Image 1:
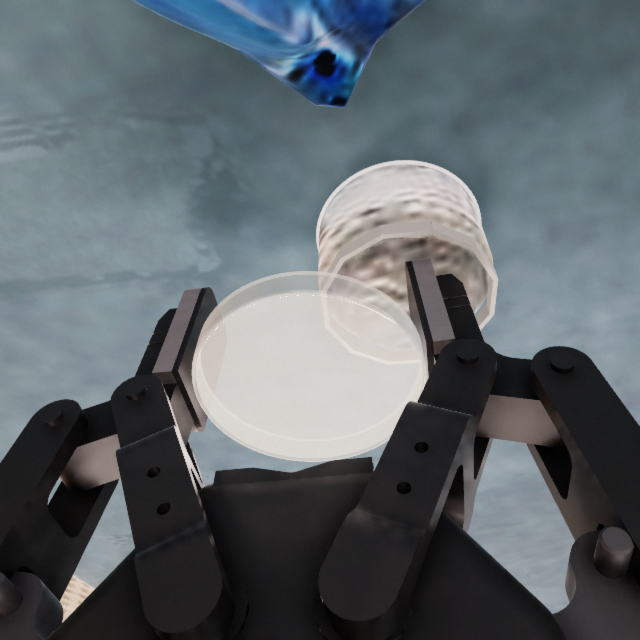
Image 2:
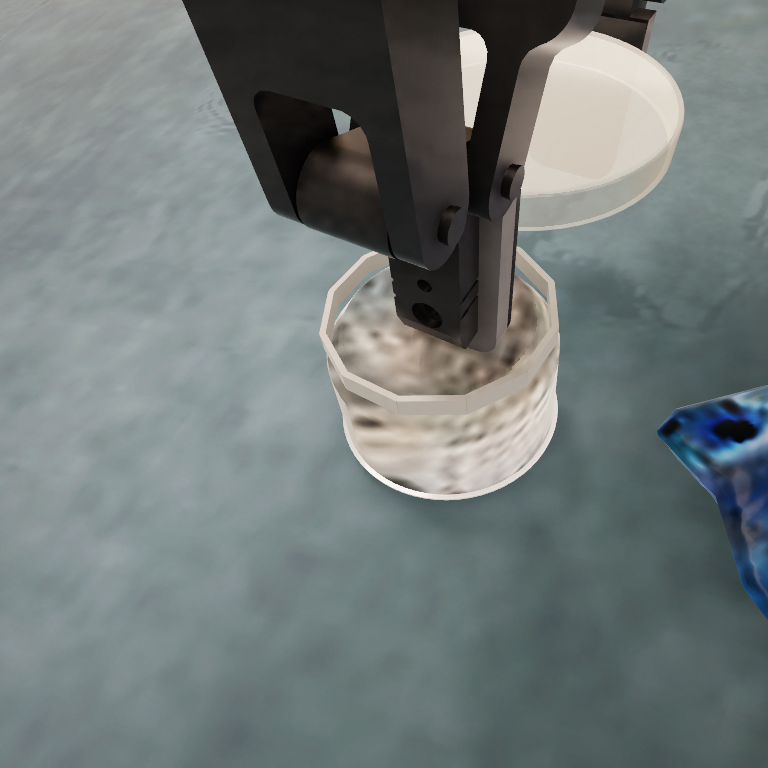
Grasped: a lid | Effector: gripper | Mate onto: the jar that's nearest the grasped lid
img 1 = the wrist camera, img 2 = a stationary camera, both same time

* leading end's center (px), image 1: [309, 366]
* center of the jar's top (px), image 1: [408, 303]
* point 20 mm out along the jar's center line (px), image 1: [416, 352]
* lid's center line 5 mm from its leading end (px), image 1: [309, 379]
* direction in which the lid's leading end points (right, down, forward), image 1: [0.02, -0.61, 0.79]
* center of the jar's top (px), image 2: [436, 307]
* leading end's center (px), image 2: [520, 133]
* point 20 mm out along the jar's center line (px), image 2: [428, 234]
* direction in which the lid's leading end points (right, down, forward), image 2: [0.07, 0.58, 0.81]
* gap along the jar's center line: 26.6 mm
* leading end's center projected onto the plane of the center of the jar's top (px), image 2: [517, 237]
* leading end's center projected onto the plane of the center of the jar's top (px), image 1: [311, 299]
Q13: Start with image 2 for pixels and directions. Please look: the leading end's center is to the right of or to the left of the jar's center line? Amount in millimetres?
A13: 18.7 mm right
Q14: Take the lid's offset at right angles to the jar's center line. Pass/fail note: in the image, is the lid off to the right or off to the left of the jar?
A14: Off to the right
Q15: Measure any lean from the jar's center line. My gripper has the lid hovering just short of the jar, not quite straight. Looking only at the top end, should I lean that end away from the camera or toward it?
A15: Away from the camera.
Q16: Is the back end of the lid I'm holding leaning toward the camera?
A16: Yes.
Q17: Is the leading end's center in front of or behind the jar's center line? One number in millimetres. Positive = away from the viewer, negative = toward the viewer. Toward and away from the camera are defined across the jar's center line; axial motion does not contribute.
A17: 21.5
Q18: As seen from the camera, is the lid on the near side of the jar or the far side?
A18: far
